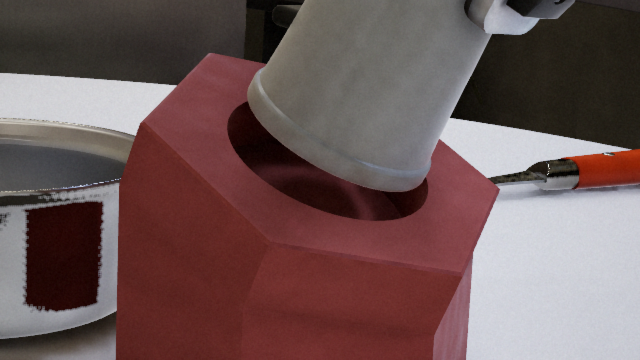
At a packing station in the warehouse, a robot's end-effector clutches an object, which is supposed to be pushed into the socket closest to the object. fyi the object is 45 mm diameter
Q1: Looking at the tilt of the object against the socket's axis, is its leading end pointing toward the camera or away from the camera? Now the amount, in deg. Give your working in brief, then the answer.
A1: Leading end at [333, 137]
30 mm back along its center line: [394, 25]
If it were straight, that would be at [380, 25]
The difference has a component of 6.9 px away from the camera
At about 1.81 px/mm, that's 6.9 / 1.81 = 3.8 mm
Its tail end leans asin(3.8 / 30) = 7° that way, so its leading end points toward the camera
So: toward, 7 degrees

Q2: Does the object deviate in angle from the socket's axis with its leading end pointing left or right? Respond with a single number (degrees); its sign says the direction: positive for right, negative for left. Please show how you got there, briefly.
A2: Leading end at [333, 137]
30 mm back along its center line: [394, 25]
If it were straight, that would be at [380, 25]
The difference has a component of 13.3 px right
At about 4.54 px/mm, that's 13.3 / 4.54 = 2.9 mm
Its tail end leans asin(2.9 / 30) = 6° that way, so its leading end points left
So: -6

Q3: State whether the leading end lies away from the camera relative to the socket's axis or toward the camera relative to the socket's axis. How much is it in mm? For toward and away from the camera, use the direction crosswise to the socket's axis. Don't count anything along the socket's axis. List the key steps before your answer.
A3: Leading end at [333, 137], socket at [328, 155]
Gap along the axis ≈ 4.3 mm
Pushed straight in, it lands at [327, 153]
Its miss has a component of 2.1 px away from the camera
Scale that way ≈ 2.07 px/mm
Offset = 2.1 / 2.07 = 1.0 mm
So: away, 1.0 mm

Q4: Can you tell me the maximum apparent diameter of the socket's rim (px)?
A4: 213 px

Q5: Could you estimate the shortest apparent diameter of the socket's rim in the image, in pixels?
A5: 101 px

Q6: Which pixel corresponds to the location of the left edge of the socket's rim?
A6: [230, 115]

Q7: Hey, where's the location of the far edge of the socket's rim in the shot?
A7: [347, 111]

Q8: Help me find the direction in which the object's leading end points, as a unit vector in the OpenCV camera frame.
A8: [-0.44, 0.81, 0.37]

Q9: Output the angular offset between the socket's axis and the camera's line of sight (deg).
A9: 62 degrees

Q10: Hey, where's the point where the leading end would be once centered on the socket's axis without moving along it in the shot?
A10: [335, 140]
